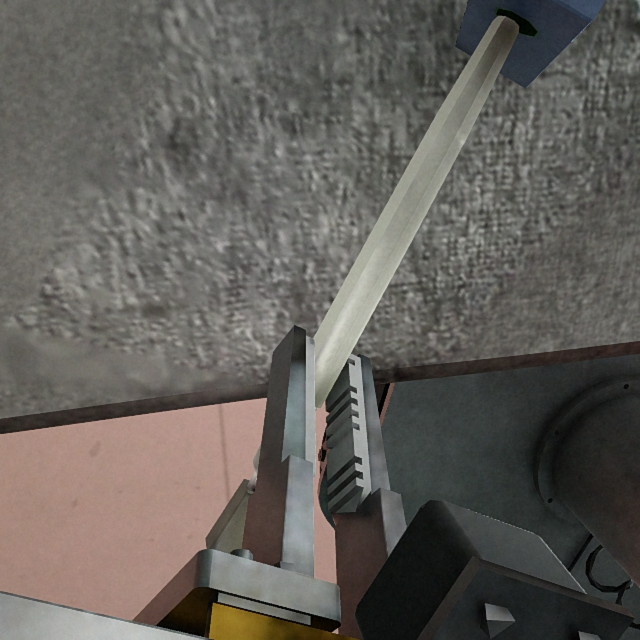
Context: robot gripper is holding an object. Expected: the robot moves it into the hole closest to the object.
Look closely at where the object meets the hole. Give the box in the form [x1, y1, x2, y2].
[440, 0, 590, 150]
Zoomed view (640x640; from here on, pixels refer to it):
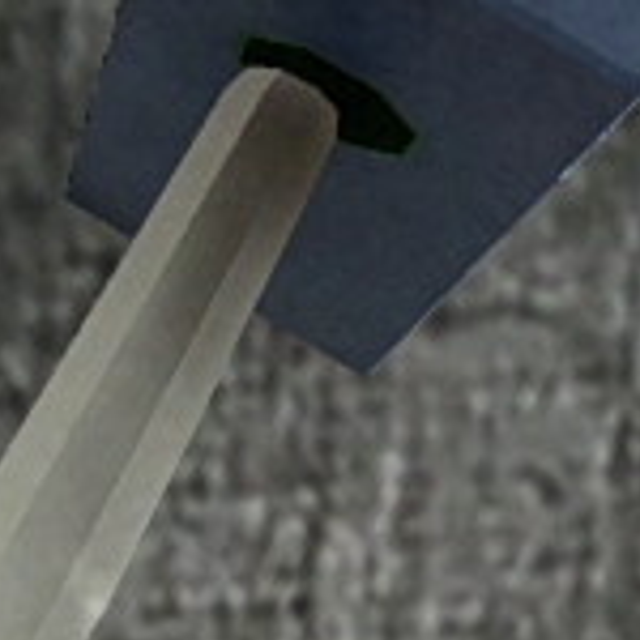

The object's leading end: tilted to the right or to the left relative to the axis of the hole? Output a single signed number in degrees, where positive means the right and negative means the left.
-3

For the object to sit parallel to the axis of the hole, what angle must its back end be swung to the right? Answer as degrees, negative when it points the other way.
-3

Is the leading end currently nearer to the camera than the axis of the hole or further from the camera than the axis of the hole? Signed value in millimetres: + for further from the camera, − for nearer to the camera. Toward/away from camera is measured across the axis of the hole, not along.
0.2

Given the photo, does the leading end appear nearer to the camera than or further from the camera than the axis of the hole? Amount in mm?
0.2 mm further

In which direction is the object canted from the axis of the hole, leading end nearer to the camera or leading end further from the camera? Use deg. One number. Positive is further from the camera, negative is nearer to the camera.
2
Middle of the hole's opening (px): [326, 97]
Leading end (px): [291, 95]
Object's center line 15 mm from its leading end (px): [158, 338]
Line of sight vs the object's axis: 72°
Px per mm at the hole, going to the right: 17.5
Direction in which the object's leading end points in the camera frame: [0.46, -0.87, -0.18]
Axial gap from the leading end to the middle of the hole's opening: 0.8 mm
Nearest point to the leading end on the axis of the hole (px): [318, 109]
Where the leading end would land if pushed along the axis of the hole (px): [298, 82]
